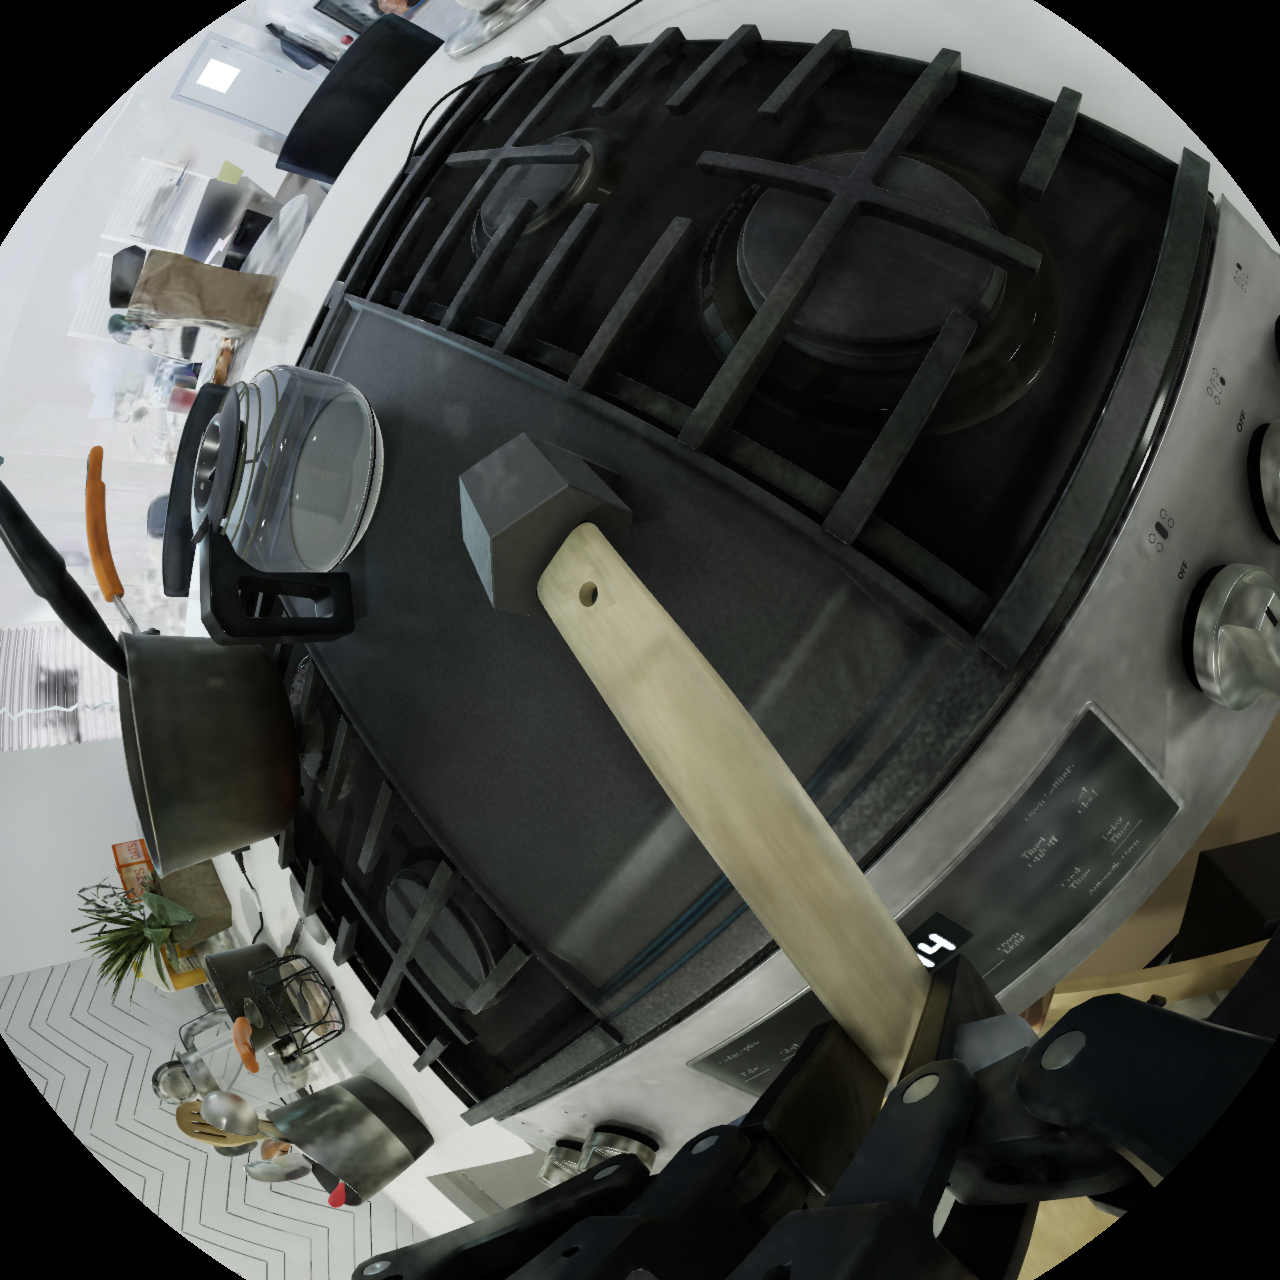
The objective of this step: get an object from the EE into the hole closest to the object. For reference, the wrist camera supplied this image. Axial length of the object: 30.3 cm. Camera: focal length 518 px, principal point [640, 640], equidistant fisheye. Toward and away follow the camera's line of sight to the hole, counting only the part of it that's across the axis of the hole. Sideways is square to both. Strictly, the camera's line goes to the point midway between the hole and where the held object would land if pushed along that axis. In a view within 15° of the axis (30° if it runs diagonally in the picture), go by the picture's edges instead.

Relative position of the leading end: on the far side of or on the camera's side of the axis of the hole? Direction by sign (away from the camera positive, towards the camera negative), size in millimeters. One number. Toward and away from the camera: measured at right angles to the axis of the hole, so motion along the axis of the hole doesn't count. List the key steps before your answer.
Leading end at [561, 556], hole at [563, 560]
Gap along the axis ≈ 3.1 mm
Pushed straight in, it lands at [557, 550]
Its miss has a component of 11.9 px towards the camera
Scale that way ≈ 2.68 px/mm
Offset = 11.9 / 2.68 = 4.4 mm
So: -4.4
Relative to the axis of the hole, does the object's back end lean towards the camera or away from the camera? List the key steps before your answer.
Leading end at [561, 556]
50 mm back along its center line: [662, 697]
If it were straight, that would be at [651, 689]
The difference has a component of 14.4 px away from the camera
At about 2.31 px/mm, that's 14.4 / 2.31 = 6.2 mm
Its back end leans asin(6.2 / 50) = 7° that way, so its leading end points towards the camera
So: away
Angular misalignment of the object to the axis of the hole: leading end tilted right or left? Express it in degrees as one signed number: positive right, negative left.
-1
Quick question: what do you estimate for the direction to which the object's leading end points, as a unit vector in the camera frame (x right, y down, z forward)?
[-0.52, -0.71, 0.48]
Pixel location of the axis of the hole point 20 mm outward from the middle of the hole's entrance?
[592, 604]
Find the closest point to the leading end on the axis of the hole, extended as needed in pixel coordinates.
[567, 566]
